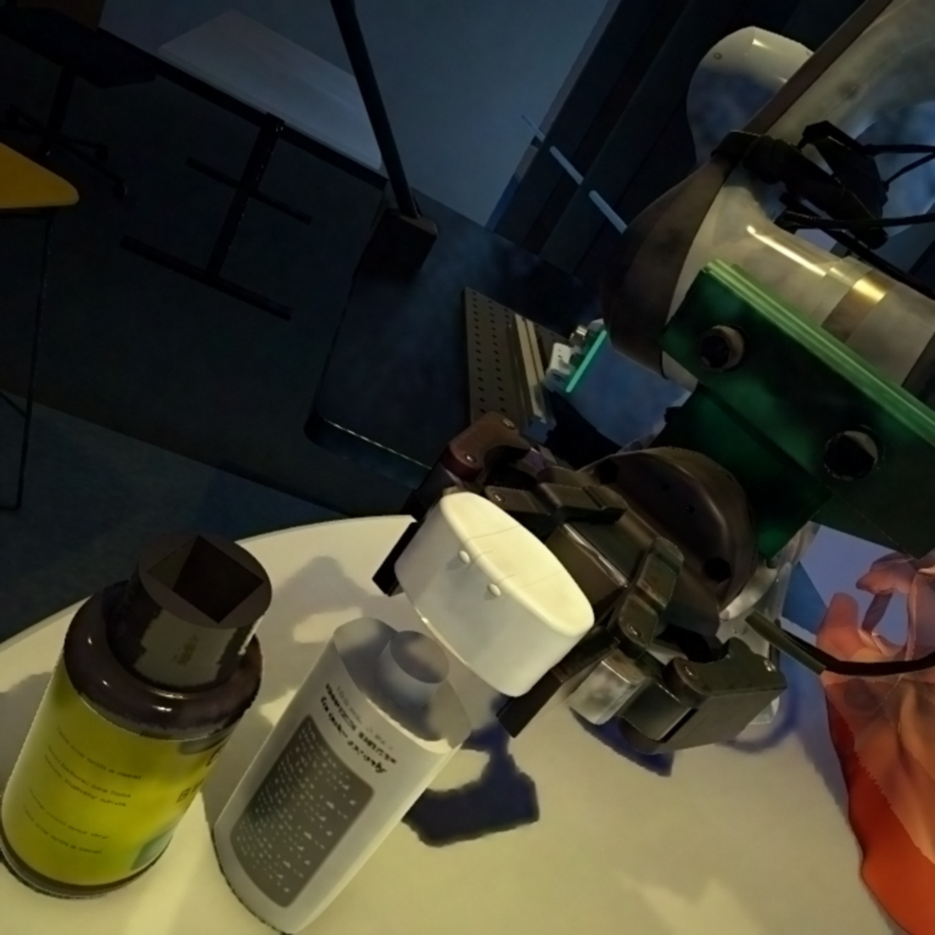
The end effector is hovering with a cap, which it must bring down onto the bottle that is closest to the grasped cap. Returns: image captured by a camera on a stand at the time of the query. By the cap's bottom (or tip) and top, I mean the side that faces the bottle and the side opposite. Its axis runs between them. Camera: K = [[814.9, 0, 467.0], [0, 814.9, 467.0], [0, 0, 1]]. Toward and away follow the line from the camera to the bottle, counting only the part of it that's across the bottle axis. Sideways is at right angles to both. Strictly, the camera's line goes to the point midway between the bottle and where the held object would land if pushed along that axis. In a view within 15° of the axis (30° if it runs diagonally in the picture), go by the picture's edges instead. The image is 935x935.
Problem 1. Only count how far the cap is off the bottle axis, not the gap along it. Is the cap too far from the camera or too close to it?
Too close to the camera, by 4.9 mm.
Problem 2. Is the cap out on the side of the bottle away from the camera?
No
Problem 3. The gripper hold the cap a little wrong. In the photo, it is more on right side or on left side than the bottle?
Right side
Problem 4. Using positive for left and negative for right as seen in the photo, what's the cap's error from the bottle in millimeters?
-4.5 mm
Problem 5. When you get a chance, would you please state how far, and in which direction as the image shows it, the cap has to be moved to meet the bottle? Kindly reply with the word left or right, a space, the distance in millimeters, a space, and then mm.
left 4.5 mm
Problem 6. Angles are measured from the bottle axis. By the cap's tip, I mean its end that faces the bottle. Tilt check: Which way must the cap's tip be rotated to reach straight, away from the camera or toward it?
The tip must be rotated 4° away from the camera.
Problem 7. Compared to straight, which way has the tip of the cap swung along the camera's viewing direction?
Toward the camera
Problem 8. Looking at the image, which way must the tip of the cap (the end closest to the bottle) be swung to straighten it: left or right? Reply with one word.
right
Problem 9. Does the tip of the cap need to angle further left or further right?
Further right
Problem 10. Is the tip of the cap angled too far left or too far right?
Too far left
